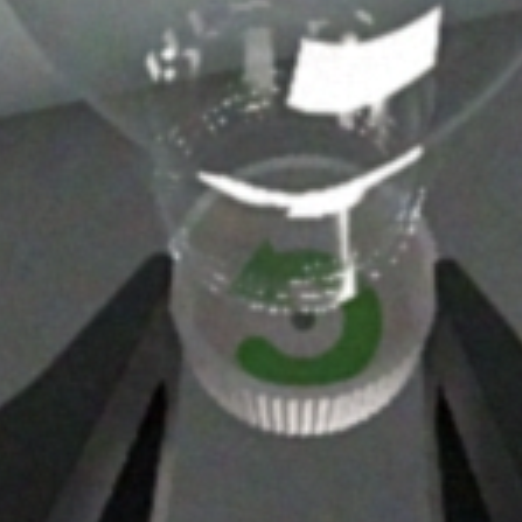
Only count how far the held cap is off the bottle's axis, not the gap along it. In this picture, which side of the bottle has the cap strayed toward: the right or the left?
It has strayed toward the right.
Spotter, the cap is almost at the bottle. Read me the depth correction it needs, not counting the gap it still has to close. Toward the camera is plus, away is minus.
-5 mm
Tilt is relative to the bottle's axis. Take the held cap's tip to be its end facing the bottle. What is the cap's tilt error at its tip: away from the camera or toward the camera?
The tip is off by 7° toward the camera.
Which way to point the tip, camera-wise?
Away from the camera.
